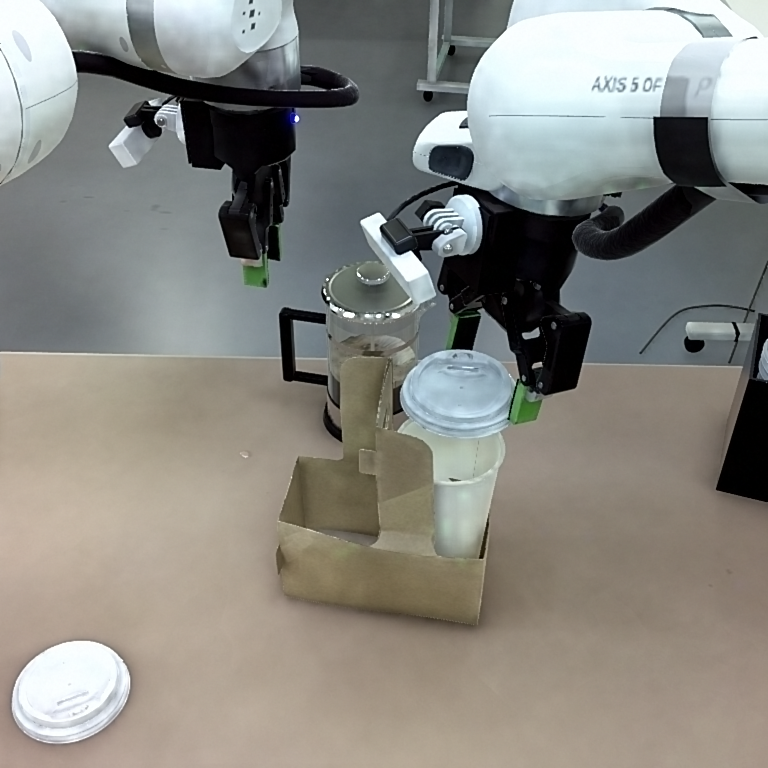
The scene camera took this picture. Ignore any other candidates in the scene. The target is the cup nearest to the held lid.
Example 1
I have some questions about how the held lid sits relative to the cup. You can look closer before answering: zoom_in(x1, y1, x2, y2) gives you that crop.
zoom_in(320, 290, 580, 550)
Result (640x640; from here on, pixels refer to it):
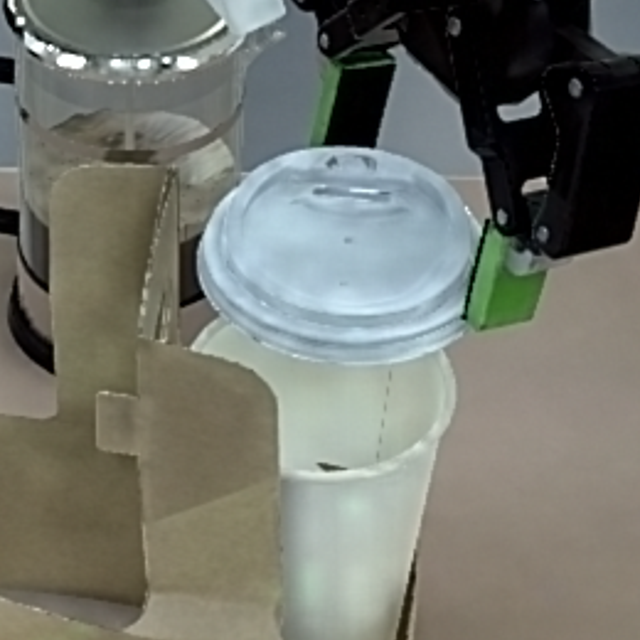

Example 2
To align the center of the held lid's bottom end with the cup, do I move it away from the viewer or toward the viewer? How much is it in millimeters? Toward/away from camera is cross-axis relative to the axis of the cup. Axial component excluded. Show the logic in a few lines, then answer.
Lower end at (345, 265), cup at (317, 378)
Gap along the axis ≈ 44.4 mm
Pushed straight on, it lands at (337, 371)
Its miss has a component of 9.2 px away from the viewer
Scale that way ≈ 2.09 px/mm
Offset = 9.2 / 2.09 = 4.4 mm
Answer: toward, 4.4 mm

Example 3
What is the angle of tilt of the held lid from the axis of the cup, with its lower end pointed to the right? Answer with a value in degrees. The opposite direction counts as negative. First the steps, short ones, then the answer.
Lower end at (345, 265)
10 mm back along its center line: (347, 241)
If it were straight, that would be at (347, 241)
The difference has a component of 0.4 px to the right
At about 3.24 px/mm, that's 0.4 / 3.24 = 0.1 mm
Its top leans asin(0.1 / 10) = 1° that way, so its lower end points to the left
Answer: -1
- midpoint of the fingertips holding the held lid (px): (408, 263)
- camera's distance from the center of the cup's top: 82.5 cm
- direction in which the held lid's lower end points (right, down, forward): [-0.02, 0.77, 0.64]
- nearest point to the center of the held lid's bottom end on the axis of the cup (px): (324, 273)
